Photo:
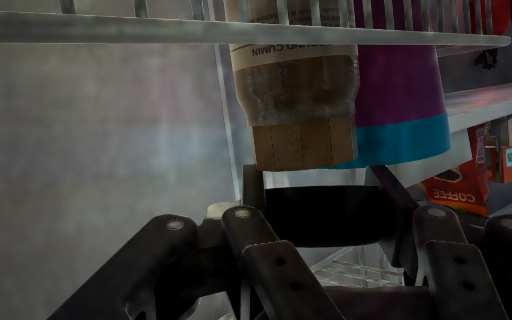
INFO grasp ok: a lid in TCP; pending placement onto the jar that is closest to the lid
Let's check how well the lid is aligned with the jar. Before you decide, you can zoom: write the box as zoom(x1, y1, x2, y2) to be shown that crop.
zoom(210, 80, 410, 280)
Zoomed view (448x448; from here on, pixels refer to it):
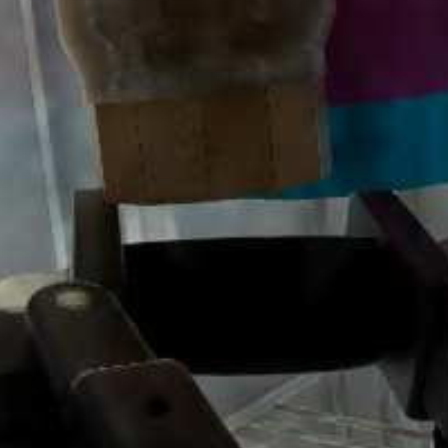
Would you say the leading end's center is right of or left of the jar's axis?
Right
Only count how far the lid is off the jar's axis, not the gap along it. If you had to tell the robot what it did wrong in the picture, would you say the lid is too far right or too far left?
I'd say it's too far right.
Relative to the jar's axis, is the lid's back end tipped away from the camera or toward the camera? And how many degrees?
Toward, 15 deg
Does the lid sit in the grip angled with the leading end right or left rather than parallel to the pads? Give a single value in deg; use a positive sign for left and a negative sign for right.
2
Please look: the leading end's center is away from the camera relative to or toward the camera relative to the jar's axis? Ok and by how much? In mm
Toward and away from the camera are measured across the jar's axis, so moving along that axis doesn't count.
Can't tell exactly from this view: somewhere between 7.0 mm toward and 3.0 mm away. I'd look again from closer, or from another side.
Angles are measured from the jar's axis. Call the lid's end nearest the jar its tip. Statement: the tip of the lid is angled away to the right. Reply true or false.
true
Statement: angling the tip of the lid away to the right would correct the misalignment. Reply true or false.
false
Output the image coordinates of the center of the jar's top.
[215, 184]
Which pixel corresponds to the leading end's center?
[240, 243]
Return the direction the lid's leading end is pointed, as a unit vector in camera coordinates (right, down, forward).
[-0.03, -0.99, 0.11]
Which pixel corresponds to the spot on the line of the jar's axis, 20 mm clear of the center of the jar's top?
[228, 302]
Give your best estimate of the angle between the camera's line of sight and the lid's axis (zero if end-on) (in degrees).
88 deg
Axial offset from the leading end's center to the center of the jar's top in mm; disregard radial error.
10.1 mm
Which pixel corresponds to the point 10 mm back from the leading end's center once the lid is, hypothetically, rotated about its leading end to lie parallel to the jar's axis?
[246, 302]
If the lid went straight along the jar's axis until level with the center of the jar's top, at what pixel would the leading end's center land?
[233, 182]
